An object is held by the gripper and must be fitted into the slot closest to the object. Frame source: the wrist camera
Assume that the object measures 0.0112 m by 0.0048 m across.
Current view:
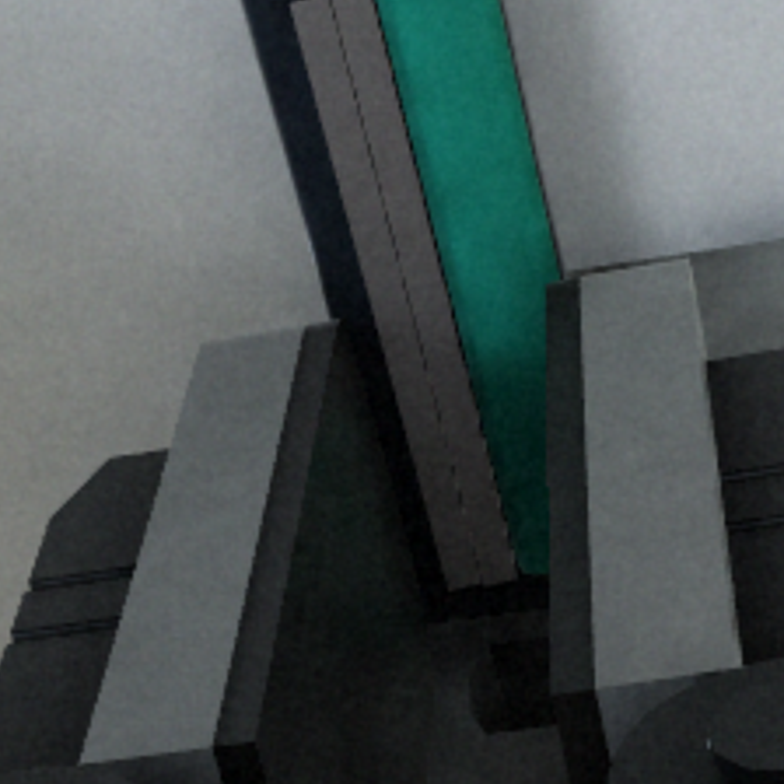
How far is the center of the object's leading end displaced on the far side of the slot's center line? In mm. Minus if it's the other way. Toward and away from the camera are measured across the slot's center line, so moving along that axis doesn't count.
3.3
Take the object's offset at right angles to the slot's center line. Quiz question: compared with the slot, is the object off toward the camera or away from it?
Away from it
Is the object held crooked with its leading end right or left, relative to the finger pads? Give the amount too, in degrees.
0°
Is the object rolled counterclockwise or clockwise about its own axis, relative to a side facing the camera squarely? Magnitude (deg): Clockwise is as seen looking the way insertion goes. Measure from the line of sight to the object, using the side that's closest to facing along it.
Clockwise, 10°
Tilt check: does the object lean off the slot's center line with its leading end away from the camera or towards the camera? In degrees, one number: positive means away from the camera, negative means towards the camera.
-10
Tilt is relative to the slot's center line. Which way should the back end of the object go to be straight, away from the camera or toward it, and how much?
Toward the camera, 10 degrees.
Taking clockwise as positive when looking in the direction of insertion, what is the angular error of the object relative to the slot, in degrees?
2°
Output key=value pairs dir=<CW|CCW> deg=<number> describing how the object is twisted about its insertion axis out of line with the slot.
dir=CW deg=2
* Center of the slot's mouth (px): (584, 676)
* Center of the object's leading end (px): (521, 586)
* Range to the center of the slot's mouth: 14.6 cm
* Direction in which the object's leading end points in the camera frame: [0.22, 0.79, 0.58]
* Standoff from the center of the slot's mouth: 4.2 mm
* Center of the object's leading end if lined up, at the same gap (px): (572, 626)
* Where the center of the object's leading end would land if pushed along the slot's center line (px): (533, 636)
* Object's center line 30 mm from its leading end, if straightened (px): (413, 160)
